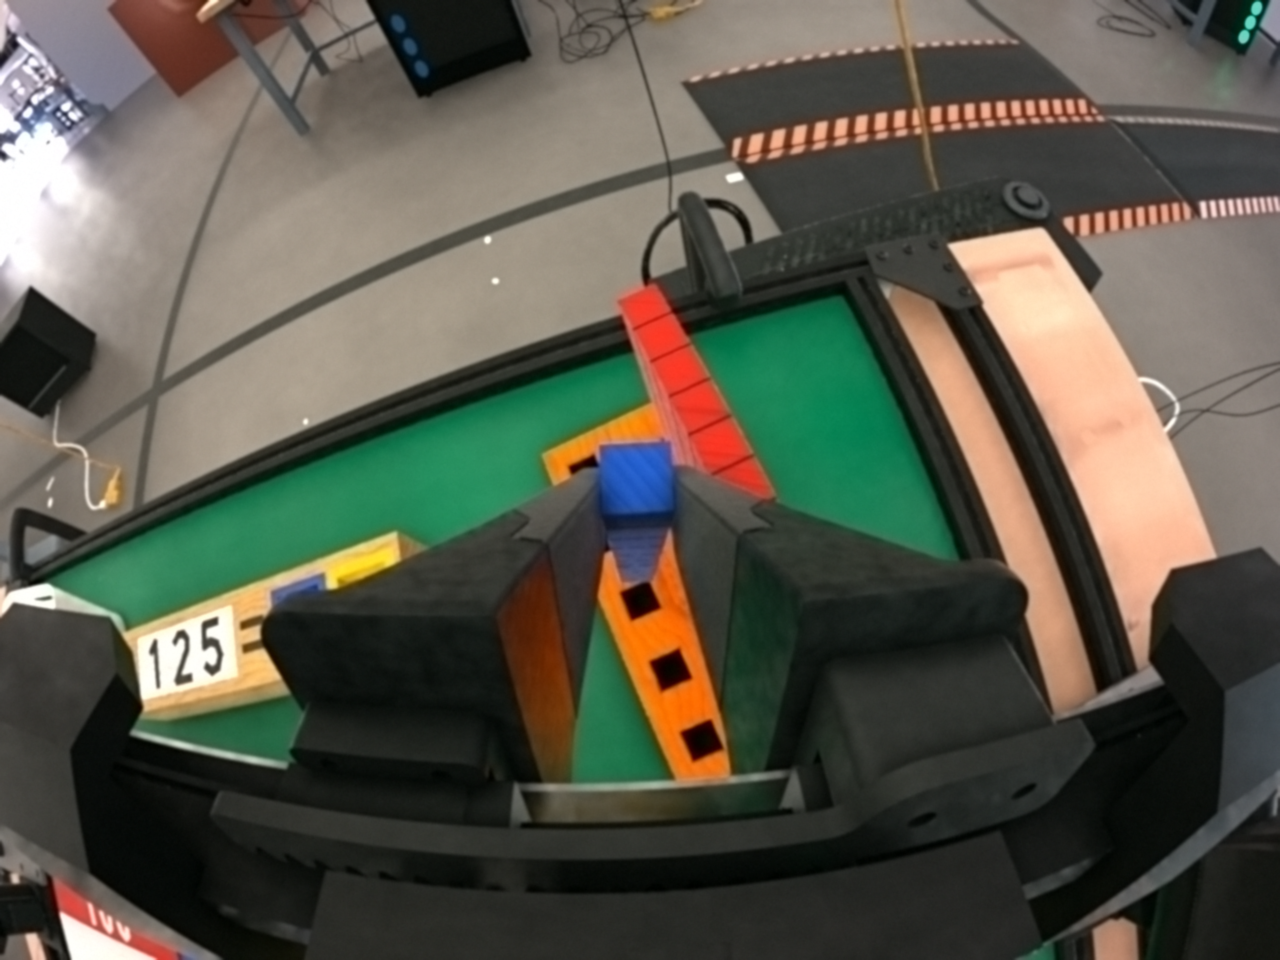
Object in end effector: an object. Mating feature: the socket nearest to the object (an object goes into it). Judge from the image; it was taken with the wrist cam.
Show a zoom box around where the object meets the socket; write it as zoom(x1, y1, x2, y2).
zoom(560, 530, 710, 680)
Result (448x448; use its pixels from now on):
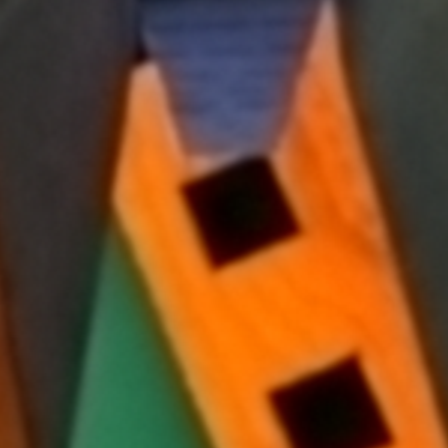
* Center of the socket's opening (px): (239, 208)
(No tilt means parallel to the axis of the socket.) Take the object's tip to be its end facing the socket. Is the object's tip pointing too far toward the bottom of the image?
No
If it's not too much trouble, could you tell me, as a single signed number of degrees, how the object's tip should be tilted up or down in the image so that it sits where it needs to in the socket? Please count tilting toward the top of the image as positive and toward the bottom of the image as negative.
-5°
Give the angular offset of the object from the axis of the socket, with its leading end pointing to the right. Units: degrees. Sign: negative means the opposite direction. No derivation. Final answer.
-10
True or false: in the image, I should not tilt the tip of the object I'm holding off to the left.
True
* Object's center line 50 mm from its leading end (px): (227, 54)
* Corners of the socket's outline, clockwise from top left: (172, 183), (266, 140), (307, 233), (211, 276)
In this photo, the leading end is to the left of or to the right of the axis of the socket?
Right
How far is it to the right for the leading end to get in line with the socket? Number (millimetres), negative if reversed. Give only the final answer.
-4
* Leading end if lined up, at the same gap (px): (199, 174)
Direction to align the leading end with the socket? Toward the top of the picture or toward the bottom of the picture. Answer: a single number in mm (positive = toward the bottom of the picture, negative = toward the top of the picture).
9
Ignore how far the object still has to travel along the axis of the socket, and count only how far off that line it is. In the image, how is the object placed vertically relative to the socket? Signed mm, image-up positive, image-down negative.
+9 mm
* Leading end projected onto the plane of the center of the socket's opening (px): (264, 149)
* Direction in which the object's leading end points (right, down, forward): [-0.01, 0.26, 0.96]
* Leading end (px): (227, 107)
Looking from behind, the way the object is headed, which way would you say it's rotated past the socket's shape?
Clockwise.
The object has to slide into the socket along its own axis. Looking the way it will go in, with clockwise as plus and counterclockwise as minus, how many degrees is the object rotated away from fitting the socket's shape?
+21°
